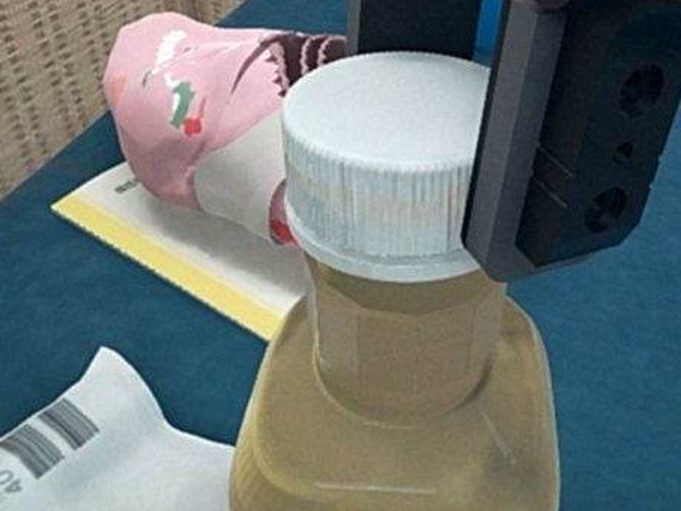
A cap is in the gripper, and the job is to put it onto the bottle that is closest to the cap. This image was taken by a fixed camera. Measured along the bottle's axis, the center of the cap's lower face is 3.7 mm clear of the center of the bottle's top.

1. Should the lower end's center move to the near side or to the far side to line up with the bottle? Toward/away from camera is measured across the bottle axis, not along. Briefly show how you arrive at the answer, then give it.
Lower end at [409, 202], bottle at [410, 243]
Gap along the axis ≈ 3.7 mm
Pushed straight on, it lands at [408, 219]
Its miss has a component of 23.7 px to the far side
Scale that way ≈ 4.16 px/mm
Offset = 23.7 / 4.16 = 5.7 mm
Final answer: Near side
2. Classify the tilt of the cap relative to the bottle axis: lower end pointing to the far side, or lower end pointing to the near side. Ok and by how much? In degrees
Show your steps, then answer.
Lower end at [409, 202]
10 mm back along its center line: [409, 148]
If it were straight, that would be at [411, 150]
The difference has a component of 1.8 px to the far side
At about 3.72 px/mm, that's 1.8 / 3.72 = 0.5 mm
Its rear end leans asin(0.5 / 10) = 3° that way, so its lower end points to the near side
Final answer: Near side, 3°
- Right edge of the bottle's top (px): [512, 246]
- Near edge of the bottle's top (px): [407, 323]
